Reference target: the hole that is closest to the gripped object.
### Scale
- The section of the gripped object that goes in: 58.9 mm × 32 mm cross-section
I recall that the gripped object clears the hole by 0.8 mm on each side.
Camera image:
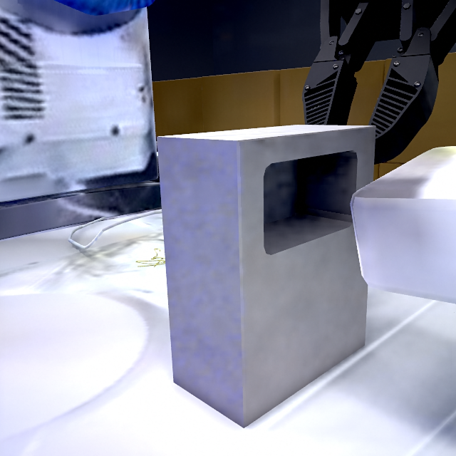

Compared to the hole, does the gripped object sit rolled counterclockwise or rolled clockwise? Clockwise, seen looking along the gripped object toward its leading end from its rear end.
counterclockwise

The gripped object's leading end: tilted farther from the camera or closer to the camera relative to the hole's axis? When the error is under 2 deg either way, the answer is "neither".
farther

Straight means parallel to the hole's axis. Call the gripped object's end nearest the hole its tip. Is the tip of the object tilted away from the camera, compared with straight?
Yes

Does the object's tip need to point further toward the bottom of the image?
No

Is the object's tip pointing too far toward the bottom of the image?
Yes

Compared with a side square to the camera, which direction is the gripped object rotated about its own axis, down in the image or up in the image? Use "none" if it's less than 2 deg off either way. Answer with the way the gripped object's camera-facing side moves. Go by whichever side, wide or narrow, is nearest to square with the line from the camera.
down
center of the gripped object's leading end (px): (394, 212)
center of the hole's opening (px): (314, 198)
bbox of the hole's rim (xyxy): [262, 149, 357, 257]
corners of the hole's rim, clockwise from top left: (262, 164), (357, 149), (354, 225), (263, 257)
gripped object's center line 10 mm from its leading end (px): (422, 212)
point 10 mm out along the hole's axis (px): (336, 202)
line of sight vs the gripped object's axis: 60.7 deg
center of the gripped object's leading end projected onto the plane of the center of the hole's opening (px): (314, 200)
